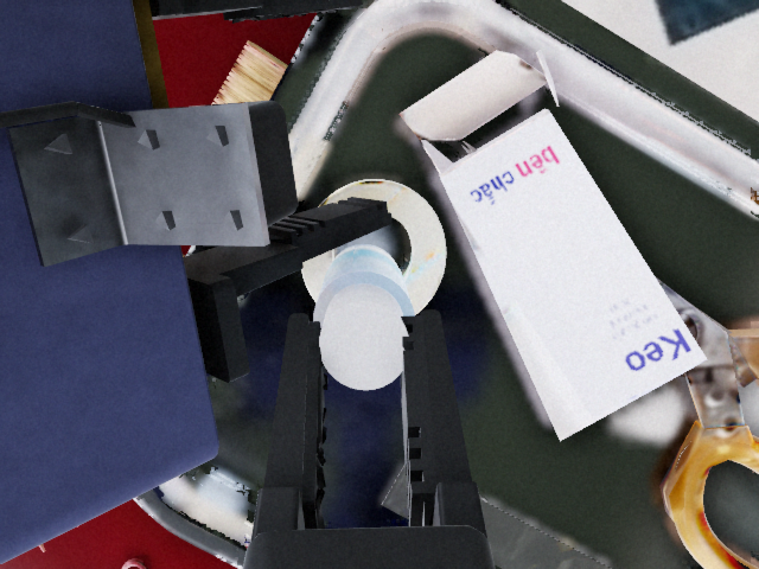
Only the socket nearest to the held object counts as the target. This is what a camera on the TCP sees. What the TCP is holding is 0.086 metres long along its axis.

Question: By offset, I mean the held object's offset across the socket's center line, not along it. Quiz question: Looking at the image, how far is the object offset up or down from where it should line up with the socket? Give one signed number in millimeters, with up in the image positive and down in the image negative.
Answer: -4.1 mm

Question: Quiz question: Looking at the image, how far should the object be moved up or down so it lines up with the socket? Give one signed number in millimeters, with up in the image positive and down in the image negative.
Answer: +4.1 mm

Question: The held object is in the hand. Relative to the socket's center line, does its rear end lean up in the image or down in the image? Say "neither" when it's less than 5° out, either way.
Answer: neither

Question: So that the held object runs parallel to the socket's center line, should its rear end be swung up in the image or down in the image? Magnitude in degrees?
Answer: 0°

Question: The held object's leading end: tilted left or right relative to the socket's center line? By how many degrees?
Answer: Right, 1°

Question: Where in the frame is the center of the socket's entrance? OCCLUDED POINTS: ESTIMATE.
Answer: (373, 255)

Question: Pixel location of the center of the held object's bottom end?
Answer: (364, 280)

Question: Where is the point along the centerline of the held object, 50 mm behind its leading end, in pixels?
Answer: (364, 311)

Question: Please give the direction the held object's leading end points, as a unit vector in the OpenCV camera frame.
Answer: [-0.02, -0.14, 0.99]

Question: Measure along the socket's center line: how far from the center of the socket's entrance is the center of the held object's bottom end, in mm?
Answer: Can't tell exactly when looking along the axis: probably 22 to 49 mm. A side view would help.

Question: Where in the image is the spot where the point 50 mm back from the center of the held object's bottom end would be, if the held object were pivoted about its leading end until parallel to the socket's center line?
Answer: (366, 310)

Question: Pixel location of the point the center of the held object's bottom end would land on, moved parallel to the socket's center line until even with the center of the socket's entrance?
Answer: (363, 268)
